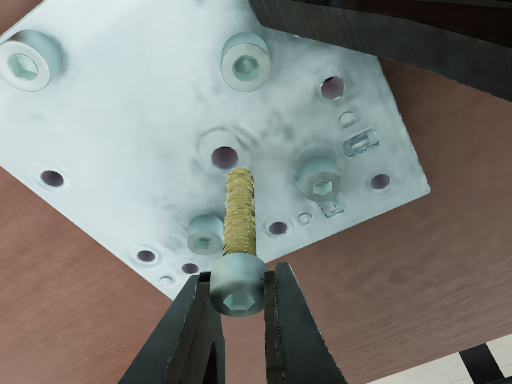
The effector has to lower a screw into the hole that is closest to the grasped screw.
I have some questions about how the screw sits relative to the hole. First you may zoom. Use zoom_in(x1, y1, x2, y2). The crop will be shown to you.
zoom_in(190, 90, 330, 230)
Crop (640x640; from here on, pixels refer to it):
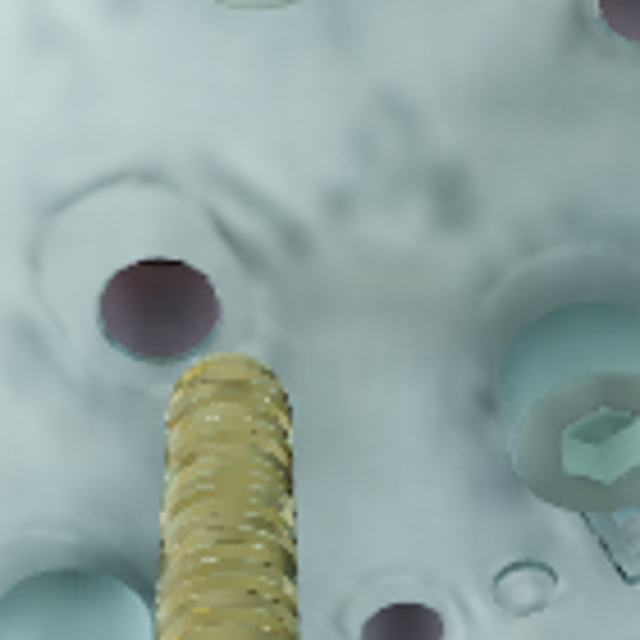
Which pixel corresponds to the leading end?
(232, 387)
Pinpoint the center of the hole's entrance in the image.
(159, 311)
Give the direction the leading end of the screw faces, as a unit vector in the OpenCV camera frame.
[-0.03, -0.63, 0.78]
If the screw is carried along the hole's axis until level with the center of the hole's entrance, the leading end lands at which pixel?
(230, 305)
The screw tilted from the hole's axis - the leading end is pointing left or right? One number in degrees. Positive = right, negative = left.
1
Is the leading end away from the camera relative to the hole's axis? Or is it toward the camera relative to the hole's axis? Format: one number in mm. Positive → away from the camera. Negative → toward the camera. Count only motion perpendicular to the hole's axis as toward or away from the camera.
-0.5
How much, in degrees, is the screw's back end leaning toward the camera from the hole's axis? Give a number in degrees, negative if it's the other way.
0
